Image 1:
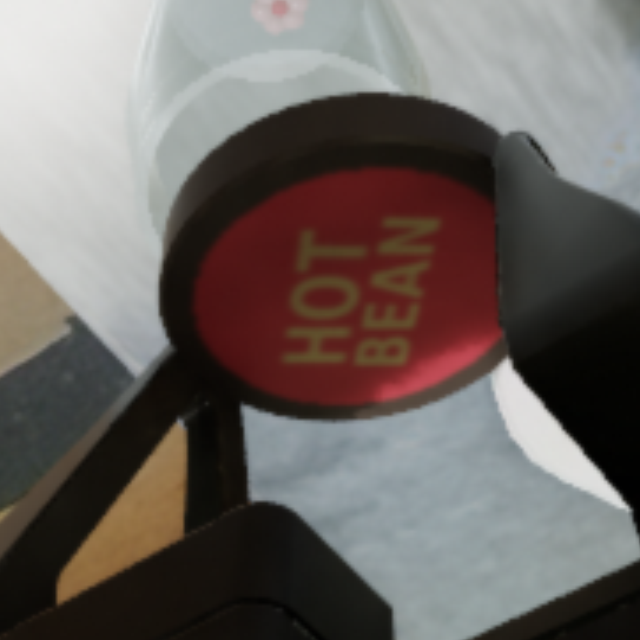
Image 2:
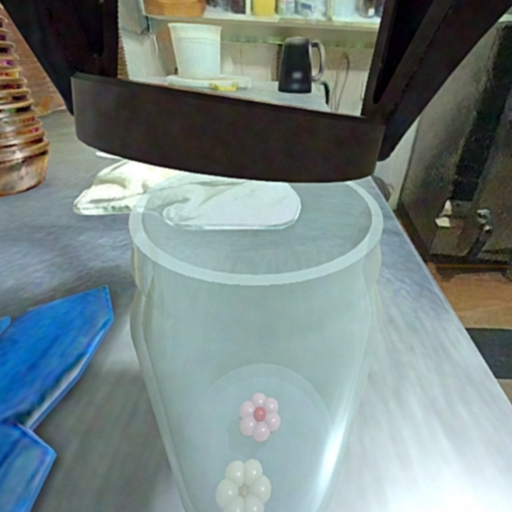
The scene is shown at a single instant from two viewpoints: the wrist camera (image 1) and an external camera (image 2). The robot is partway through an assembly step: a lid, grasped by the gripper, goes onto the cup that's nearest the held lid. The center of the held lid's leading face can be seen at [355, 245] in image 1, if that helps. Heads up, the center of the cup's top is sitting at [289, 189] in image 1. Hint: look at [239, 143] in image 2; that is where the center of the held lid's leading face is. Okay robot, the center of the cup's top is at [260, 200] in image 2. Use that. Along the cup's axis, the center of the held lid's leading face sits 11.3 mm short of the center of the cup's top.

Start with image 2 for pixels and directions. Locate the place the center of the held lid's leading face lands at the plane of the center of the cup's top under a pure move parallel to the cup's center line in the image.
[240, 181]
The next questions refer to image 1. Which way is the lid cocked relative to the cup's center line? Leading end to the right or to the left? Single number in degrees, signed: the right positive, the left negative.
2
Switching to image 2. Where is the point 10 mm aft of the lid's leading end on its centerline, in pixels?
[242, 104]
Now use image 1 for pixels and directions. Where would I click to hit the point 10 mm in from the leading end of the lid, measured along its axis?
[362, 289]
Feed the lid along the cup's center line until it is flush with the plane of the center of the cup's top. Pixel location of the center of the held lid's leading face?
[347, 210]
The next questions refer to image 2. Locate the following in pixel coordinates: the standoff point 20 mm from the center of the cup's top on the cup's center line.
[261, 120]
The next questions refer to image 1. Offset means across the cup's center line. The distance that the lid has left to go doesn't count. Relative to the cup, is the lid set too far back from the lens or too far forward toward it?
Too far back from the lens, 7 mm.
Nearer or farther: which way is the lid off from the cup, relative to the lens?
Farther
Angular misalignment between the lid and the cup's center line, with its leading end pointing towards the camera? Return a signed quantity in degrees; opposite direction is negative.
10
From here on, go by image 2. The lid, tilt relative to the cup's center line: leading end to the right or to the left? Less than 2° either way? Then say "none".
Left
